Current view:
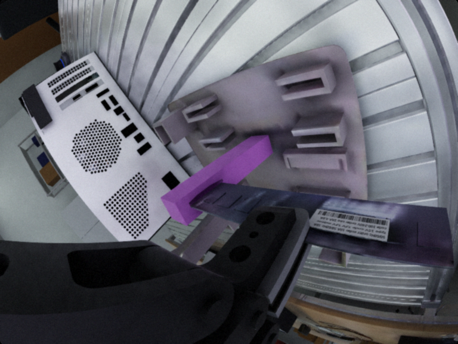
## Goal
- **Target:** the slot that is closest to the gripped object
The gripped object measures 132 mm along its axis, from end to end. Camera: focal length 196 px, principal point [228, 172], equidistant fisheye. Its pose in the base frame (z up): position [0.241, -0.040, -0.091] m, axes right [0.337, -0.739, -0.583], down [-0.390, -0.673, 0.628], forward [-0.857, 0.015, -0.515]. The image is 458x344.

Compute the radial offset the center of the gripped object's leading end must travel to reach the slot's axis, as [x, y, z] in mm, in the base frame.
[0.6, 0.9, -1.4]

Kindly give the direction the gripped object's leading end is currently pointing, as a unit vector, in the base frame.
[-0.83, 0.56, -0.01]

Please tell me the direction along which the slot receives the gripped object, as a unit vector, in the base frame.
[-0.83, 0.56, 0.00]

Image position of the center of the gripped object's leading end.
[206, 194]

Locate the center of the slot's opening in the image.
[207, 191]

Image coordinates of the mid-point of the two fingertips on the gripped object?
[281, 234]

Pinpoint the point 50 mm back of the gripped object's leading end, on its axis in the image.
[269, 208]

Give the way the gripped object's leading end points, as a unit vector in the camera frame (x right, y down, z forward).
[-0.69, -0.06, 0.72]

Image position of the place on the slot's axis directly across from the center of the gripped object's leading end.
[207, 191]

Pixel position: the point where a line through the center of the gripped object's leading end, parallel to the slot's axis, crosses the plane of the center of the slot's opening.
[206, 194]

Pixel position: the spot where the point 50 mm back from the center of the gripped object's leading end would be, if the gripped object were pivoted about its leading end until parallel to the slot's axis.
[269, 207]

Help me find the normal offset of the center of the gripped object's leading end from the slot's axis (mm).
1.7 mm

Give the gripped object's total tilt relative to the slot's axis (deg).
0°
